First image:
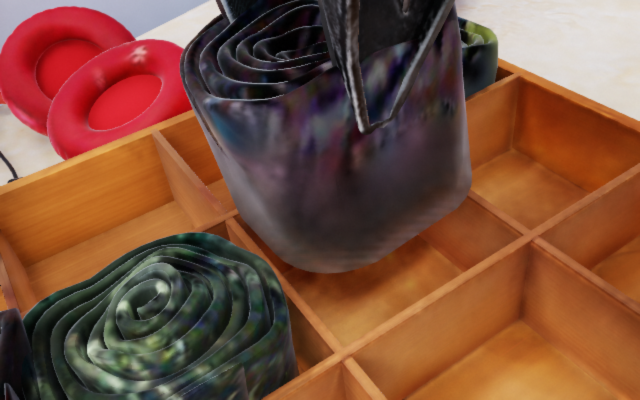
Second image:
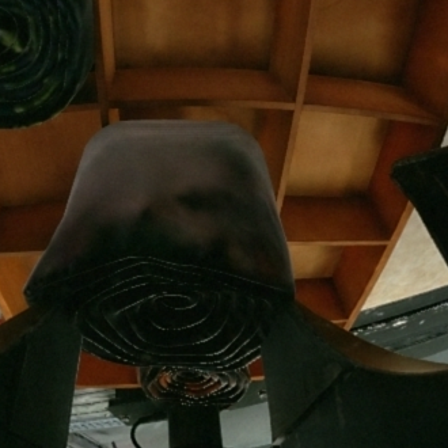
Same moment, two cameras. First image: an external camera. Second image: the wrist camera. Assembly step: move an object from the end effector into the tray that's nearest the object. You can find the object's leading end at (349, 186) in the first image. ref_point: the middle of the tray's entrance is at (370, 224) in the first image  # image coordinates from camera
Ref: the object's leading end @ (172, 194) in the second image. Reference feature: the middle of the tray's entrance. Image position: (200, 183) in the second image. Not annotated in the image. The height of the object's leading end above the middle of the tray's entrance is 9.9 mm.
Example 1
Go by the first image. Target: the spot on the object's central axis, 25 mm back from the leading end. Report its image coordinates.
(336, 134)
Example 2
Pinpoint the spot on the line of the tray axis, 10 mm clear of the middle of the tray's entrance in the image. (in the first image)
(369, 205)
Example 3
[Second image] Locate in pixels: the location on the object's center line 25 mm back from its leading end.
(171, 235)
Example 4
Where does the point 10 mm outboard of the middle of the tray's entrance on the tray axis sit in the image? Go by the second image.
(202, 195)
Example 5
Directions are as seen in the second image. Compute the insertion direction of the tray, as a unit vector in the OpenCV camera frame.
[-0.06, -0.74, 0.67]
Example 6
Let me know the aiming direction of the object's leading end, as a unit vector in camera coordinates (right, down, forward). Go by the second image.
[0.01, -0.80, 0.59]
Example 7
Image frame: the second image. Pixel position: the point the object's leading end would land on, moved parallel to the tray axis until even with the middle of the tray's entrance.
(170, 182)
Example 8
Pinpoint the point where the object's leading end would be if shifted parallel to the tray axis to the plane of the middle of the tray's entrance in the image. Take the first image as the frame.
(351, 205)
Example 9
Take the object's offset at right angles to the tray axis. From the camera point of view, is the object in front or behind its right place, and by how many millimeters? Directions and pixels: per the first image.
Behind, 12.4 mm
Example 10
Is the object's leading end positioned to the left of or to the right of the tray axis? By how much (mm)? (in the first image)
Left, 6.7 mm
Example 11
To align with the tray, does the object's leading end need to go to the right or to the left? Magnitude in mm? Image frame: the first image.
Right, 6.7 mm
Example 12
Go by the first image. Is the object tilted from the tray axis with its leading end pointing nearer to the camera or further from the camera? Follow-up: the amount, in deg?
0.0°
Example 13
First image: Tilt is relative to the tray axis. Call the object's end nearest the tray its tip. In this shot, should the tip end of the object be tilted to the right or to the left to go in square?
It should be tilted to the left.
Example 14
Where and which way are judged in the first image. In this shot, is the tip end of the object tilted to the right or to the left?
It's tilted to the right.
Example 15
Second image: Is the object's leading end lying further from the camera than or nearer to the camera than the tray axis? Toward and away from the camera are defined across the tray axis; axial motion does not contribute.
Nearer
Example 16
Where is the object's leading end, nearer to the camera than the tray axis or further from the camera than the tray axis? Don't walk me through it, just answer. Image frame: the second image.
Nearer
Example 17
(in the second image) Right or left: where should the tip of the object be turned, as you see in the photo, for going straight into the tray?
left
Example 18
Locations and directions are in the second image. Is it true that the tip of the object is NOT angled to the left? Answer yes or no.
yes
